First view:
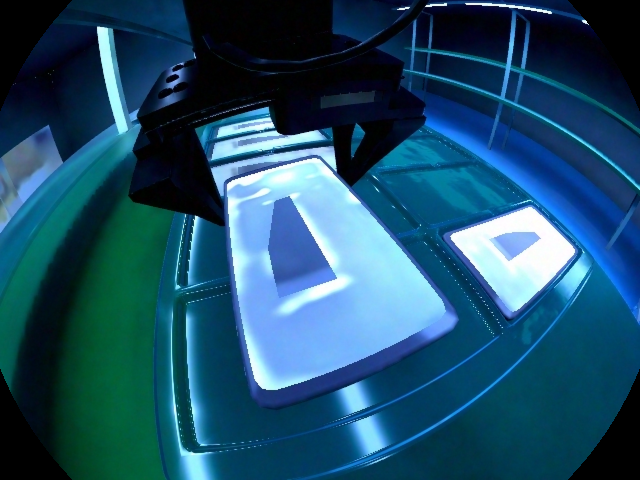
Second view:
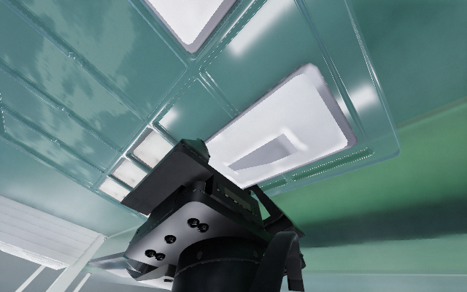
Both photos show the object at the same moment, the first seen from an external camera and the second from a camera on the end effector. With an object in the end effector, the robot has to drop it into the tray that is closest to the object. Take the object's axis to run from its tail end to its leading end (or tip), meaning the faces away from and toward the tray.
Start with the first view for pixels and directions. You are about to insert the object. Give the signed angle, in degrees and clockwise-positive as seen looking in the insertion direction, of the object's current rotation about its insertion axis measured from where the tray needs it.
-2°
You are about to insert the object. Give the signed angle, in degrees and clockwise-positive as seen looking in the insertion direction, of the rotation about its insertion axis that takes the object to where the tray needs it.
+2°
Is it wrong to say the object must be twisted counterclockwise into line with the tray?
Yes
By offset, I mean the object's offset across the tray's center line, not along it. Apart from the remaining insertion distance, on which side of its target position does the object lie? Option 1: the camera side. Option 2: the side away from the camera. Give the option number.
2
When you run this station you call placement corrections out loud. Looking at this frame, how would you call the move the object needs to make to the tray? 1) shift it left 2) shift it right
2
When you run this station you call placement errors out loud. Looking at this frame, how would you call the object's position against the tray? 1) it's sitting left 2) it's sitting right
1
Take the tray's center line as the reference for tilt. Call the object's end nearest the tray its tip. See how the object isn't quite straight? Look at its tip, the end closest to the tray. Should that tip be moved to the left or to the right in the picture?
Left
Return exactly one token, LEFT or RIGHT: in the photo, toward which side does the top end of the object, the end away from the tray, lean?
LEFT
